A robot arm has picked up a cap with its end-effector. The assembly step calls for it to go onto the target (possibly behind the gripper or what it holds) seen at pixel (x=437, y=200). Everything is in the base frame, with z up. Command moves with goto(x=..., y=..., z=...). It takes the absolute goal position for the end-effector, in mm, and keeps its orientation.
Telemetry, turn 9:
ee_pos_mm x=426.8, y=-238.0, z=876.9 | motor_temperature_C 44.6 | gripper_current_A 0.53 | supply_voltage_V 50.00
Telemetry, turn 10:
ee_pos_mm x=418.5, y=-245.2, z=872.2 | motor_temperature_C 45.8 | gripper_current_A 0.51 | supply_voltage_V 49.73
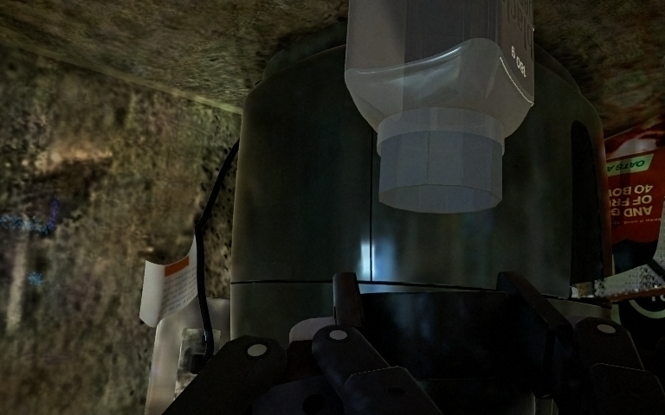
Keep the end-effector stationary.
goto(x=418.5, y=-245.2, z=872.2)
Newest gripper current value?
0.51 A
